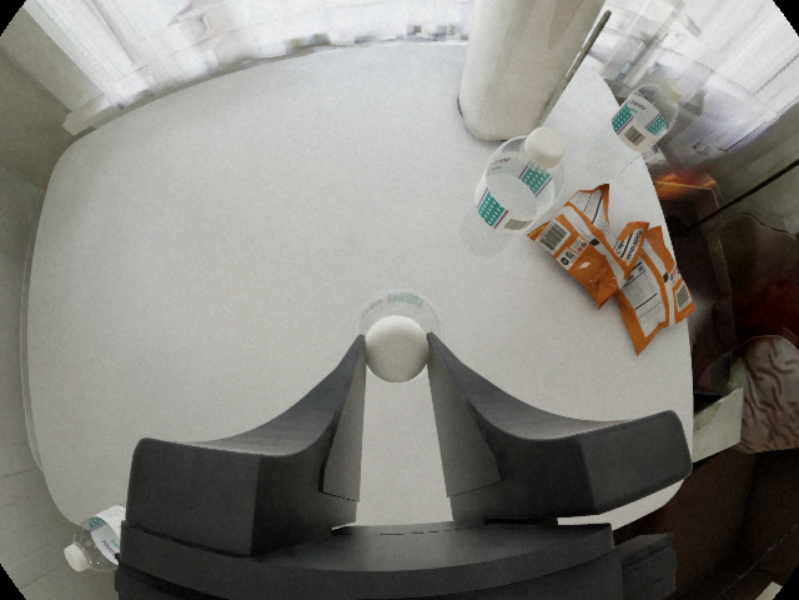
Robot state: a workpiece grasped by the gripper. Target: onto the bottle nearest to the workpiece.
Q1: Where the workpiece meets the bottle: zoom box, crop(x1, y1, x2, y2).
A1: crop(310, 270, 440, 400)
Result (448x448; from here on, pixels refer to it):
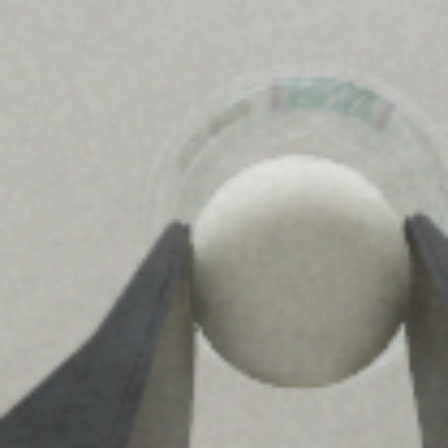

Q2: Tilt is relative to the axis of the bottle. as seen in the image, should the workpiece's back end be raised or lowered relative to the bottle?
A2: it should be raised.
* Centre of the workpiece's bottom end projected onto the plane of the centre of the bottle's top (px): [298, 266]

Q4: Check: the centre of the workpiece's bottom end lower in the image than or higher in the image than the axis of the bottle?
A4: Lower
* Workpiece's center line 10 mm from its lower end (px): [300, 283]
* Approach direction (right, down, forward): [-0.01, 0.16, 0.99]
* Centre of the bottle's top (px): [309, 207]

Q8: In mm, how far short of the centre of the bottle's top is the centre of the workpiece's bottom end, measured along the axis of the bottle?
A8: Hard to tell when looking along the axis: about 15 to 33 mm. A look from the side would settle it.
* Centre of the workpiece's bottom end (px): [298, 262]
